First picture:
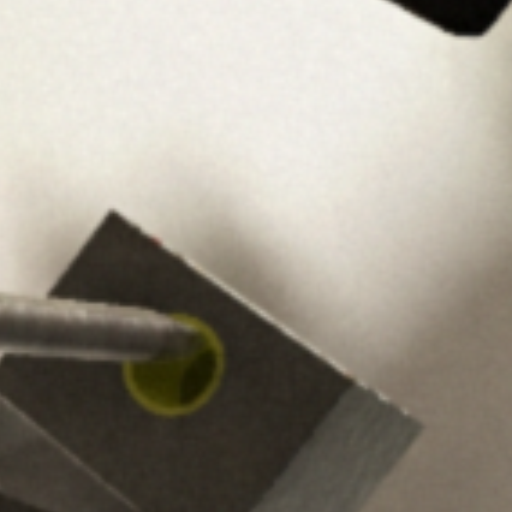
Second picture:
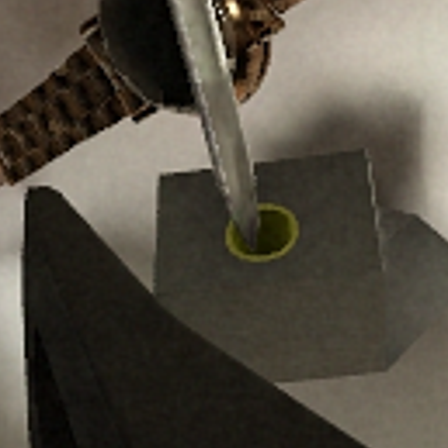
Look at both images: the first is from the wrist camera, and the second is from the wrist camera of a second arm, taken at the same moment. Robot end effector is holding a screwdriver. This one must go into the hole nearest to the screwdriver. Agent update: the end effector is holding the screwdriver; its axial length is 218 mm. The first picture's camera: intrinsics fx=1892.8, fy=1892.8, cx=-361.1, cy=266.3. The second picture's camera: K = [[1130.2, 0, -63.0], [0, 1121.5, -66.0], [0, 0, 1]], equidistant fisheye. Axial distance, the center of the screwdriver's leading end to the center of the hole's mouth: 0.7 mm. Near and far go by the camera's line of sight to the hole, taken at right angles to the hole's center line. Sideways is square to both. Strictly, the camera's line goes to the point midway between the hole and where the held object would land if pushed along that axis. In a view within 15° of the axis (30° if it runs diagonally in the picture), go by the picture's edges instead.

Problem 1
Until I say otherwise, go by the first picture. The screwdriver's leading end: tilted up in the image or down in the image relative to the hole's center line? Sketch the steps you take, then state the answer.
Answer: Leading end at [202, 341]
30 mm back along its center line: [77, 329]
If it were straight, that would be at [91, 276]
The difference has a component of 53.4 px down in the image
At about 10.35 px/mm, that's 53.4 / 10.35 = 5.2 mm
Its rear end leans asin(5.2 / 30) = 10° that way, so its leading end points up in the image
So: Up

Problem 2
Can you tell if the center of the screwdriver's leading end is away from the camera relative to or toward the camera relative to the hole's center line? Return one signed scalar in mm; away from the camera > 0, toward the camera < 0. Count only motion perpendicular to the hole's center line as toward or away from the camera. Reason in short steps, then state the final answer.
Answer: The first picture: leading end at [202, 341], hole at [173, 364]
The second picture: leading end at [252, 250], hole at [261, 232]
Let g be the gap along the axis, d the offset away from the first picture's camera, and s the offset downward in the first picture
s ≈ -3.8 mm
In the first picture it looks -1.5 mm out along the axis: 0.41 g + 0.91 d + 0.02 s = -1.5
In the second picture it looks -2.5 mm out along the axis: 0.65 g + 0.02 d + 0.76 s = -2.5
Solving: g = 0.7 mm, d = -1.9 mm
So: -1.9

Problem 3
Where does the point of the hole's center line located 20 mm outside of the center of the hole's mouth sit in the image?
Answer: [100, 325]

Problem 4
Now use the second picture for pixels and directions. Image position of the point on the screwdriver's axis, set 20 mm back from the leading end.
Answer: [227, 146]

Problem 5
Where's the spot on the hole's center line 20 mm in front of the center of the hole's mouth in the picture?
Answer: [246, 142]

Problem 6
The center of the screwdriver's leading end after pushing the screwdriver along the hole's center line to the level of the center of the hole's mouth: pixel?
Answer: [253, 253]

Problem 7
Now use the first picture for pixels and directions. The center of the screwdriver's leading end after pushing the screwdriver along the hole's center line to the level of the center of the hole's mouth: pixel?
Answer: [204, 342]

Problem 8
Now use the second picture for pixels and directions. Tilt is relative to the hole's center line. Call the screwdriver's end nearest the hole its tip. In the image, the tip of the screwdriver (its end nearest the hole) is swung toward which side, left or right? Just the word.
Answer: right

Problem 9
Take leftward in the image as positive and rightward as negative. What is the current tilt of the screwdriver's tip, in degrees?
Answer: -3°
